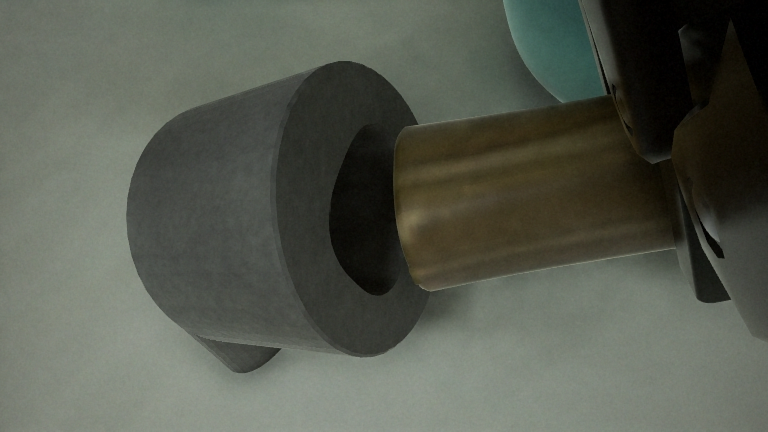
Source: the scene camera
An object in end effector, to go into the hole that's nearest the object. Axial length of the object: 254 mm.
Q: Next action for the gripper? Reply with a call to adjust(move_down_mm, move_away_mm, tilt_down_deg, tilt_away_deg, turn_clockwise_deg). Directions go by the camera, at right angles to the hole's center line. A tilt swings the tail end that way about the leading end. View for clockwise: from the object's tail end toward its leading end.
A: adjust(-0.8, -1.6, 5, -18, 0)
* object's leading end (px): (409, 208)
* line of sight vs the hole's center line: 58°
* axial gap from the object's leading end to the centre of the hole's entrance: 6 mm
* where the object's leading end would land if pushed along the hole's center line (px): (384, 210)
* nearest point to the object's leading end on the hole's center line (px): (405, 205)
